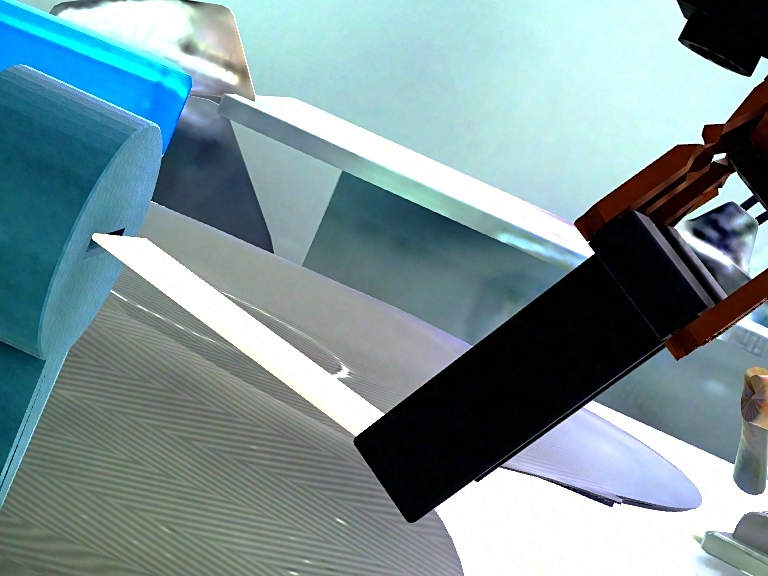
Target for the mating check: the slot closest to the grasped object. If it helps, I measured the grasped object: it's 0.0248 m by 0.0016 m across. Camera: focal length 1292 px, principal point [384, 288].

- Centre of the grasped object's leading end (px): [118, 237]
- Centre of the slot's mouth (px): [104, 243]
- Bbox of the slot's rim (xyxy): [82, 227, 125, 260]
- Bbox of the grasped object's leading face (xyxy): [90, 232, 144, 243]
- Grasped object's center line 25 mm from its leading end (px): [196, 295]
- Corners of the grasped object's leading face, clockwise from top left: [94, 232], [144, 237], [141, 243], [90, 238]
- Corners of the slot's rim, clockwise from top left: [91, 238], [125, 227], [117, 247], [82, 260]
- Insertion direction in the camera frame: [-0.91, -0.41, 0.02]
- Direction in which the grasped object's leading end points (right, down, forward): [-0.79, -0.56, 0.26]
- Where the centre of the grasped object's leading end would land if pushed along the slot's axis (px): [105, 231]
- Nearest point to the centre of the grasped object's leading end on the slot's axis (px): [118, 249]
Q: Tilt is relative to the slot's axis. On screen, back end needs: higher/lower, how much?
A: Higher, 11°
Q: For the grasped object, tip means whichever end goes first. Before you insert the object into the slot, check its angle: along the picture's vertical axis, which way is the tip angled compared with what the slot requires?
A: Up
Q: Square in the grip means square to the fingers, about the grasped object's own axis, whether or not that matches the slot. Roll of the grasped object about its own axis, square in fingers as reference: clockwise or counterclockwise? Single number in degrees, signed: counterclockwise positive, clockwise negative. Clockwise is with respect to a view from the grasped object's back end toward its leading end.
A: -1
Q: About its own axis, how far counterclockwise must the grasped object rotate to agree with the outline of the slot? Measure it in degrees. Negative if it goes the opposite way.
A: +1
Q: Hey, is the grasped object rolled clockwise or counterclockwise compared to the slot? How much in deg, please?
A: 1° clockwise
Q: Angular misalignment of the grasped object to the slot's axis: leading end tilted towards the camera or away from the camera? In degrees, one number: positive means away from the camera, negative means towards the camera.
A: +13
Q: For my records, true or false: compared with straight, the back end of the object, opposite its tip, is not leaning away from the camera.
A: True
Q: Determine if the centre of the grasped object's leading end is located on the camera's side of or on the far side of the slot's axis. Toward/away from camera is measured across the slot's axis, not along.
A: Camera's side
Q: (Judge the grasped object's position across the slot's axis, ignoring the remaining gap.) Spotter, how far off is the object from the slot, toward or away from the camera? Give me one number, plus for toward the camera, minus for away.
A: +4 mm
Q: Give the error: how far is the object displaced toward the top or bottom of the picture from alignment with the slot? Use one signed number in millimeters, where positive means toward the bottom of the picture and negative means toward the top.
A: -3 mm
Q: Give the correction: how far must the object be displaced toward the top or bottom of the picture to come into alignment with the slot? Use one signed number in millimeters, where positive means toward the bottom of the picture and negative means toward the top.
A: +3 mm
